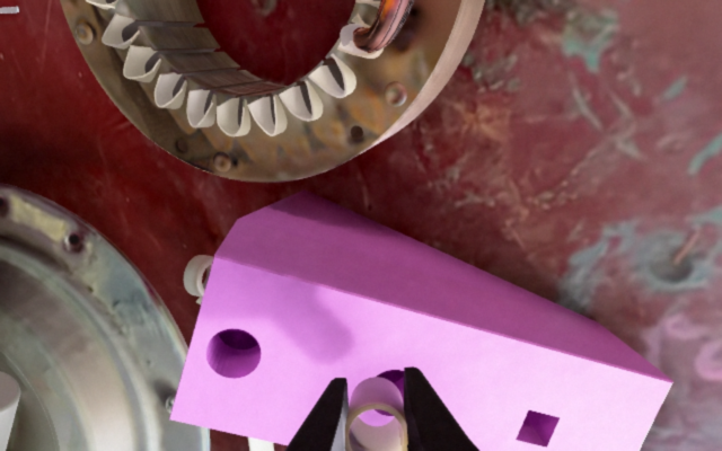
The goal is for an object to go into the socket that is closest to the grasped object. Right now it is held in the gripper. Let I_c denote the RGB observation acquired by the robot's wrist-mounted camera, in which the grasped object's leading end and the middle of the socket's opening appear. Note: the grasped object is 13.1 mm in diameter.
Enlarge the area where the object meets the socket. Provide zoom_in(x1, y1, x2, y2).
zoom_in(220, 231, 440, 451)
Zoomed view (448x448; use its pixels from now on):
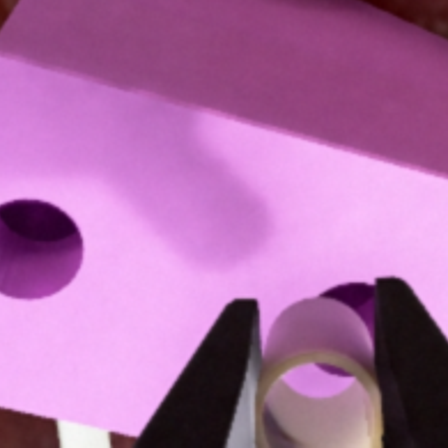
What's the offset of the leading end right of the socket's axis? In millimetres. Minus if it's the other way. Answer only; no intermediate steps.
-4.9
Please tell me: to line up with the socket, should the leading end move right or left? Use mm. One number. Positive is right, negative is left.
4.9
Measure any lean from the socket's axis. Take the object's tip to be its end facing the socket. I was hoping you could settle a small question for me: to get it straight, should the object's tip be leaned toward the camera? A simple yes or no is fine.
Yes
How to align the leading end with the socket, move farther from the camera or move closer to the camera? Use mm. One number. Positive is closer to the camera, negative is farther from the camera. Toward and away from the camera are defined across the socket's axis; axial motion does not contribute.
-7.0
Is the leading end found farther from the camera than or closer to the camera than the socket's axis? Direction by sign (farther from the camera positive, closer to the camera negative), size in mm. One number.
-7.0
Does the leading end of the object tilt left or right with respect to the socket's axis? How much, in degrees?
2.4° right
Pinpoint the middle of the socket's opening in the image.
[352, 330]
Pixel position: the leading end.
[318, 351]
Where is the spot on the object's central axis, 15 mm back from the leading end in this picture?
[318, 386]
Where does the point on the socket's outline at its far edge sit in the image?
[363, 375]
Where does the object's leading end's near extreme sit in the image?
[306, 297]
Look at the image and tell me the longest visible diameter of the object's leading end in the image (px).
110
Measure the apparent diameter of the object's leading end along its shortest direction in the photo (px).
106
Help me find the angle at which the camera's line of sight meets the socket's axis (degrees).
32.9
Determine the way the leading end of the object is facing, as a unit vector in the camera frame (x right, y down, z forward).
[0.03, 0.09, 1.00]
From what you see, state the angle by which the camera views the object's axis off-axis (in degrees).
13.8
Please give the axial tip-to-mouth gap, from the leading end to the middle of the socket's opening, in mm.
13.4
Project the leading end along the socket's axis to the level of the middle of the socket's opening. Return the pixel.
[306, 294]
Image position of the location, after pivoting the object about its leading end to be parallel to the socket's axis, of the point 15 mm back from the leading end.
[335, 430]
